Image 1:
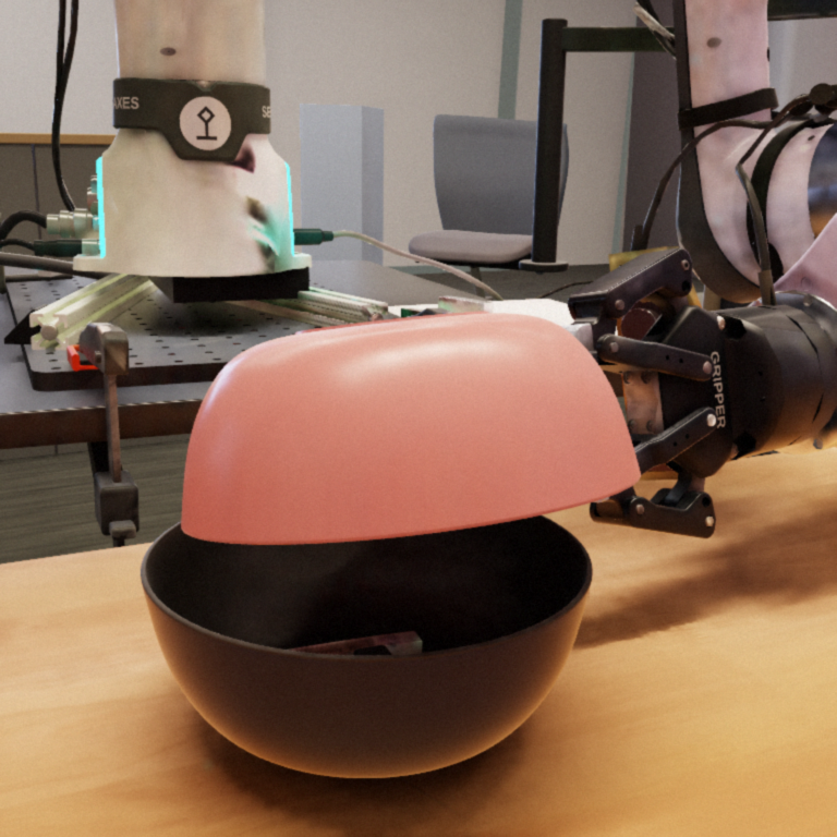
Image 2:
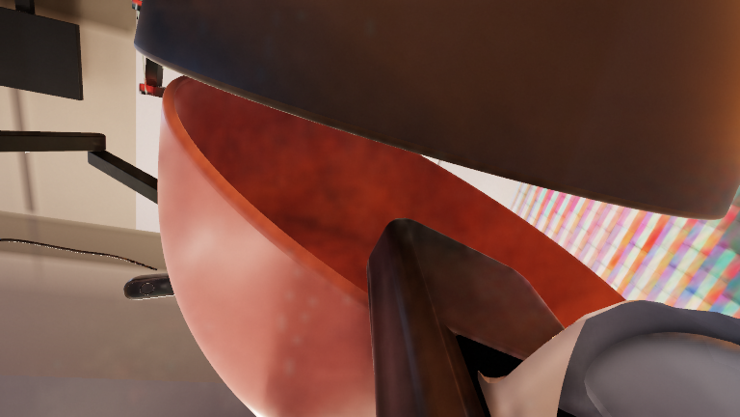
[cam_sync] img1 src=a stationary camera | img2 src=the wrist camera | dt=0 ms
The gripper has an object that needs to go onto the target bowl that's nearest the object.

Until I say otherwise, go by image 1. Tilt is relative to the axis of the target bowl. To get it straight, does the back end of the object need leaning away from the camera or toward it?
Toward the camera

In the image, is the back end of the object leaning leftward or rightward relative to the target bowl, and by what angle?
Leftward, 7°

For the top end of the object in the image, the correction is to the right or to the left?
right

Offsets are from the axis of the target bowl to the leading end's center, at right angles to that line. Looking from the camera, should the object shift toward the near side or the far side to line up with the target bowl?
Far side

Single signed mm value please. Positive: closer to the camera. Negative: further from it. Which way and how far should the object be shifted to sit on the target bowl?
-2

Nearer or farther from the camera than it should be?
nearer

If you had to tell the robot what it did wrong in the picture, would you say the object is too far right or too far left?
I'd say it's too far right.

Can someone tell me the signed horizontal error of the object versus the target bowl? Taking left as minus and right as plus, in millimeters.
+16 mm

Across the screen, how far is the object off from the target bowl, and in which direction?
16 mm to the right
